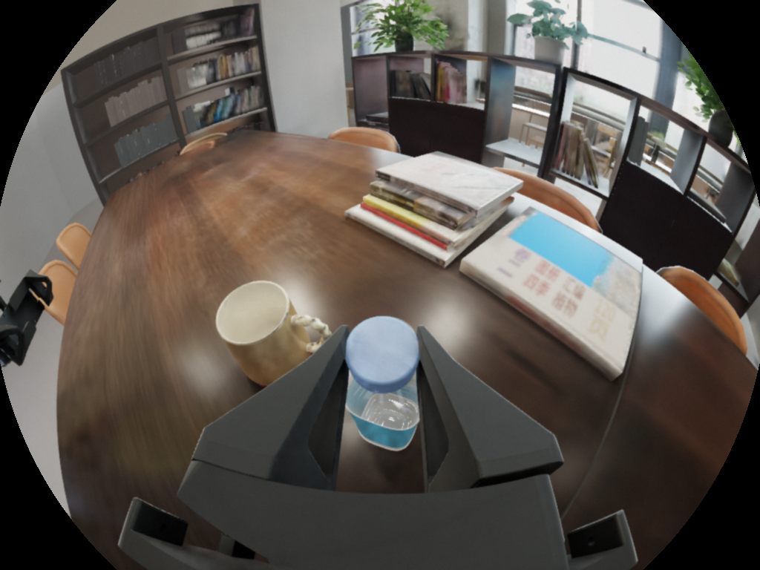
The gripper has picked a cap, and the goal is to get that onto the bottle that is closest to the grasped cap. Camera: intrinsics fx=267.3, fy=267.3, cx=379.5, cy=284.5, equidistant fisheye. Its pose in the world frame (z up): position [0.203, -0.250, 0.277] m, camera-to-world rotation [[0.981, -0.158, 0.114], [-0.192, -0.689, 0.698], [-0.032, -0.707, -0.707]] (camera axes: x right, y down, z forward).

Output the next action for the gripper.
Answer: Swing the cap's rear end 11° further from the camera, pivoting on its leading end. Move the cap 3 mm to the right and 14 mm further from the camera. Then push it straight on.
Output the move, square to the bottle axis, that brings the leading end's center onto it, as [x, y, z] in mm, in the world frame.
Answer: [5.7, 13.4, 0.0]
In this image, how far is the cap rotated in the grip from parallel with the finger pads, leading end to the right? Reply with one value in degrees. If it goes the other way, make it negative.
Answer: 0
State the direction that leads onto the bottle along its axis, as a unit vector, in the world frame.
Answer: [0.00, 0.00, -1.00]
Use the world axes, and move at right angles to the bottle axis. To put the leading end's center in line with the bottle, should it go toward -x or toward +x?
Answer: +x
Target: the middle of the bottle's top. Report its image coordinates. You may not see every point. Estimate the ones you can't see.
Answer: (388, 337)
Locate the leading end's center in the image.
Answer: (382, 360)
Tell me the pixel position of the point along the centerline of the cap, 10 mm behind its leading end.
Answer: (382, 353)
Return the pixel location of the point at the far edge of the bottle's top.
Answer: (388, 316)
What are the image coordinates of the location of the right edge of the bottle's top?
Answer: (416, 336)
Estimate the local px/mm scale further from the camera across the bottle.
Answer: 1.7
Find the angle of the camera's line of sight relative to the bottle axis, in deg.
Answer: 34
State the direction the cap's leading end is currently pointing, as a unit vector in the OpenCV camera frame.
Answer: [0.02, 0.56, 0.83]
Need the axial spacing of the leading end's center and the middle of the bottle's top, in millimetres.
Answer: 3
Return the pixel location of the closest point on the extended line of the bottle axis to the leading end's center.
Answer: (388, 334)
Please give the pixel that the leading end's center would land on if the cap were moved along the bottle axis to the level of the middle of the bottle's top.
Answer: (382, 363)
